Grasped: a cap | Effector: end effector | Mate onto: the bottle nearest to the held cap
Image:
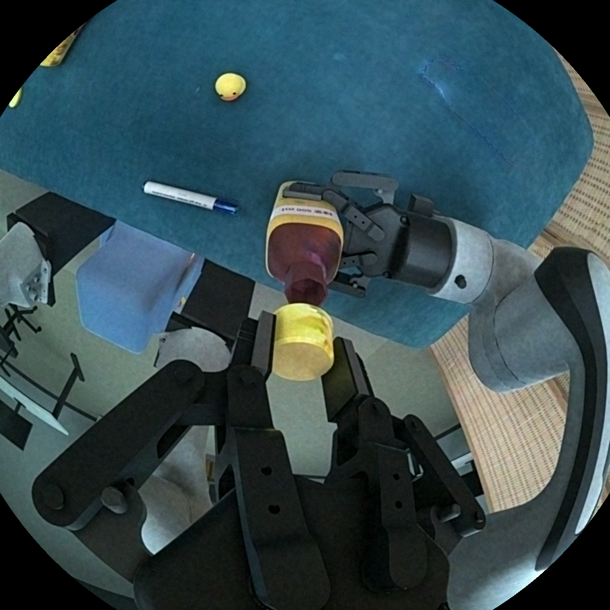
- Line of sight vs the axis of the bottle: 37°
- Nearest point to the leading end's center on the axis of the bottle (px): (308, 335)
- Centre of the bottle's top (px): (306, 294)
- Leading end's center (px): (300, 328)
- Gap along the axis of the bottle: 34.9 mm
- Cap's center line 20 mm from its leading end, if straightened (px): (300, 360)
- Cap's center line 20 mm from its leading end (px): (299, 358)
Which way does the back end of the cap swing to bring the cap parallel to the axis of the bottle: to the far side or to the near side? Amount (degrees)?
Far side, 2°
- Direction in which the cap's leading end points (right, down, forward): [0.00, -0.61, 0.79]
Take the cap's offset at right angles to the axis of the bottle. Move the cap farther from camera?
Yes
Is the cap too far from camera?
No
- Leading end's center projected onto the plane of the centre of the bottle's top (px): (299, 287)
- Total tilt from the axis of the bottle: 3°
